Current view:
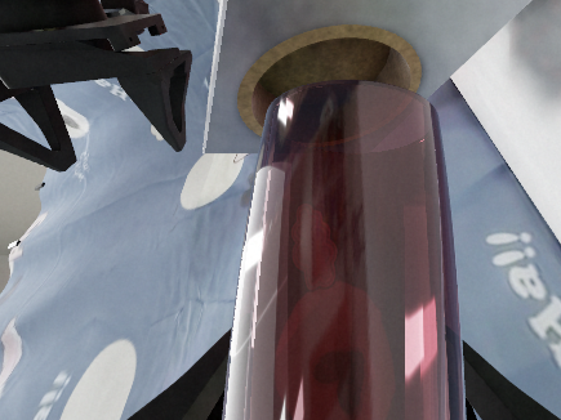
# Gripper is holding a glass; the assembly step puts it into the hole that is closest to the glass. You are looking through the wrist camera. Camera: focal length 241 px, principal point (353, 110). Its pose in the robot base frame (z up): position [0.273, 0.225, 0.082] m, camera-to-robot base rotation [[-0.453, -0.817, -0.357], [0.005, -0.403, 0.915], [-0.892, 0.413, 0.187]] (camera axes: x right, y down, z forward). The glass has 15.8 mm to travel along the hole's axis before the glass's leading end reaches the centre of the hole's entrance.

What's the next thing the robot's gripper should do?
Tilt the glass's rear end 17° to the right and 4° toward the viewer, pivoting on its leading end. Move the glass 4 mm to the left and 1 mm toward the viewer. Then guide it straight in.
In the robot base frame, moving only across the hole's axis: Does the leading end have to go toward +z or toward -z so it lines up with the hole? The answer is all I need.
+z
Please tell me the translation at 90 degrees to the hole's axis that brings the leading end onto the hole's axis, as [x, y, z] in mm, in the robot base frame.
[1.5, -1.1, 3.8]
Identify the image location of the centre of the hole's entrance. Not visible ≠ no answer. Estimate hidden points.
(336, 102)
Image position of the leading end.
(352, 127)
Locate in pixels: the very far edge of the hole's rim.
(347, 137)
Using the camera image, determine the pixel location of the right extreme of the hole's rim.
(410, 81)
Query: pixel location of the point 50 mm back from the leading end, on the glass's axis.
(349, 253)
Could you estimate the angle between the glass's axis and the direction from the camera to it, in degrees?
65°
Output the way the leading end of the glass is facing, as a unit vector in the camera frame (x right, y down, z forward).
[0.02, -0.88, 0.48]
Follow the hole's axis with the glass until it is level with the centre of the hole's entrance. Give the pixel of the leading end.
(344, 101)
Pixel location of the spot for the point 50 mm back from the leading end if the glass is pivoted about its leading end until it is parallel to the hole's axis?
(388, 247)
